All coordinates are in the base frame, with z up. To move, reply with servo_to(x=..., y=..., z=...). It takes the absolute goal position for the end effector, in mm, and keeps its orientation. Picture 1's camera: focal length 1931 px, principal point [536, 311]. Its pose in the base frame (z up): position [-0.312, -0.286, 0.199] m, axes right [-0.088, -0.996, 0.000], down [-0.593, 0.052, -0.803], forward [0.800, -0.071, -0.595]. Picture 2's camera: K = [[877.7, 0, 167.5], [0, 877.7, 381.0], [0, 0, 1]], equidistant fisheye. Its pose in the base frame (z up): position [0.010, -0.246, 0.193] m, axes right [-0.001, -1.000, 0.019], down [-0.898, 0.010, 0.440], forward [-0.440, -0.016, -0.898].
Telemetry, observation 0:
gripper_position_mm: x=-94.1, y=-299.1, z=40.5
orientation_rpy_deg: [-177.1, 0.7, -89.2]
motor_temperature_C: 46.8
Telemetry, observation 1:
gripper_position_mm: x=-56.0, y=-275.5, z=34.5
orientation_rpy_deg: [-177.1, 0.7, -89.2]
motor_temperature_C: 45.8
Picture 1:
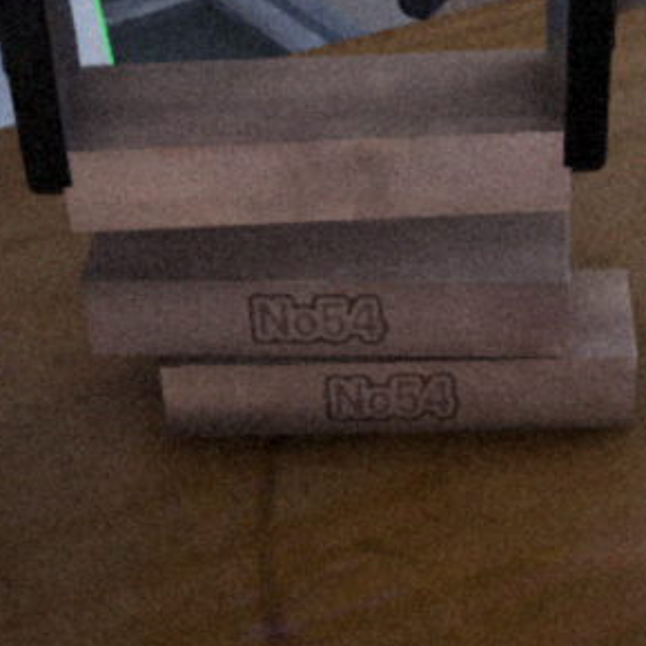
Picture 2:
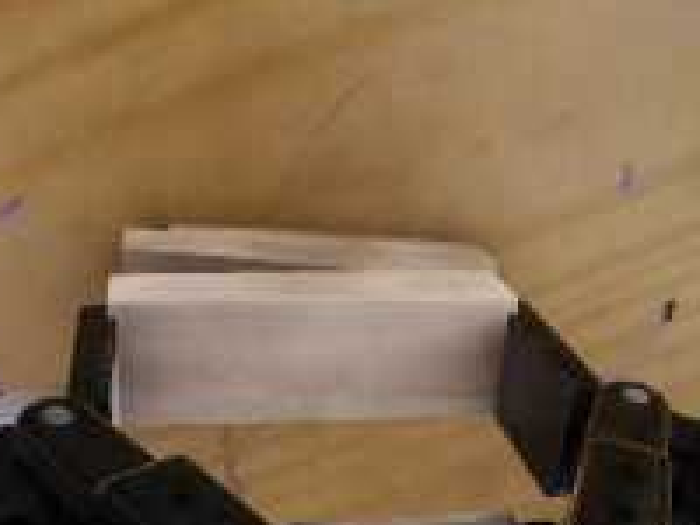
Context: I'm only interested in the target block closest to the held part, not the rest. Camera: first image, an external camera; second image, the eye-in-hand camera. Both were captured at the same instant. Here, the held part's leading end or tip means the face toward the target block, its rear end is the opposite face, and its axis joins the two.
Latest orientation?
[-177.1, 0.7, -89.2]
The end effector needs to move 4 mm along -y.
servo_to(x=-56.0, y=-279.5, z=34.5)
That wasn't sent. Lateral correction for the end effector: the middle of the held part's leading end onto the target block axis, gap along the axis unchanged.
servo_to(x=-57.9, y=-276.2, z=34.5)
